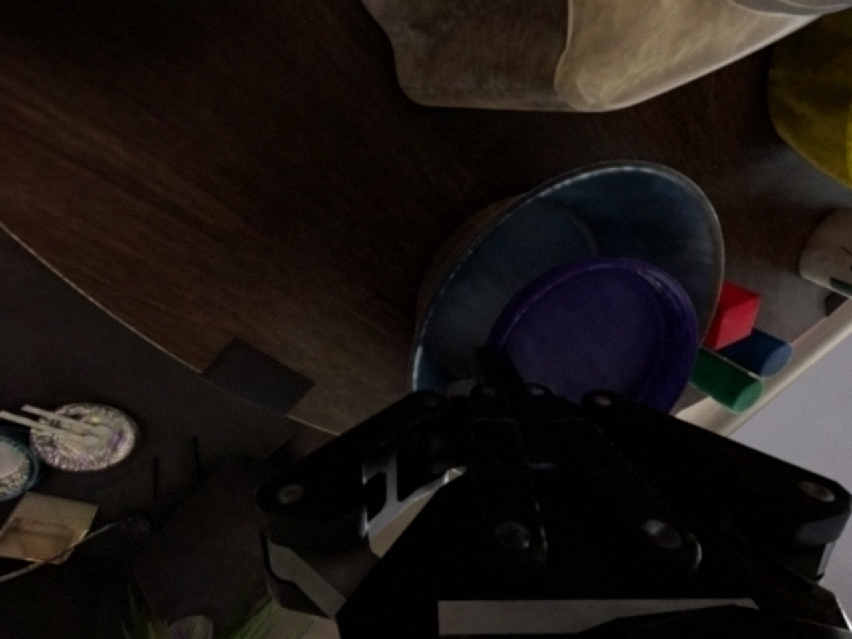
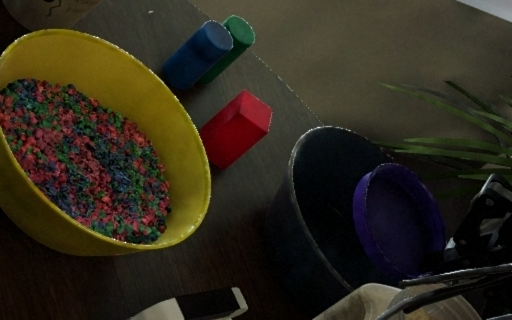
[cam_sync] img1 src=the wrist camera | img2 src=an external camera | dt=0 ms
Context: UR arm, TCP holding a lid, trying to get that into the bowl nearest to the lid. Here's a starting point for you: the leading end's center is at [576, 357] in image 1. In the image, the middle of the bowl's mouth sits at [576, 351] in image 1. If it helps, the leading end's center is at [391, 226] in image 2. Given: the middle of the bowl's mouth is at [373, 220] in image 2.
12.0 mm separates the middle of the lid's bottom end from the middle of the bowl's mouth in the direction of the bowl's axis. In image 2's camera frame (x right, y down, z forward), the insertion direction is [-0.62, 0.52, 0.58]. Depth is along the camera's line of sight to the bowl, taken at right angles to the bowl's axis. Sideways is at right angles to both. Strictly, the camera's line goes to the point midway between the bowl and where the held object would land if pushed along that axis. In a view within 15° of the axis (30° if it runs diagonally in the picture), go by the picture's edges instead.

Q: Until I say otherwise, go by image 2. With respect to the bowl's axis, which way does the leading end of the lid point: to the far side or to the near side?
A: far side
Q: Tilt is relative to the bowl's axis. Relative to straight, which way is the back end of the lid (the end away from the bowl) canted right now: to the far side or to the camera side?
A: Camera side
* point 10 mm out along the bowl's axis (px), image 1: [590, 362]
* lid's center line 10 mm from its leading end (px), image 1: [589, 366]
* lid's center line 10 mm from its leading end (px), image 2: [401, 222]
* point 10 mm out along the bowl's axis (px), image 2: [381, 214]
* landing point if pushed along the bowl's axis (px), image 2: [381, 234]
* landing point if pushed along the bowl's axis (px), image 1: [559, 343]
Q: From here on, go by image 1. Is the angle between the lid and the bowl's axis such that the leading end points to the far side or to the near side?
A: far side
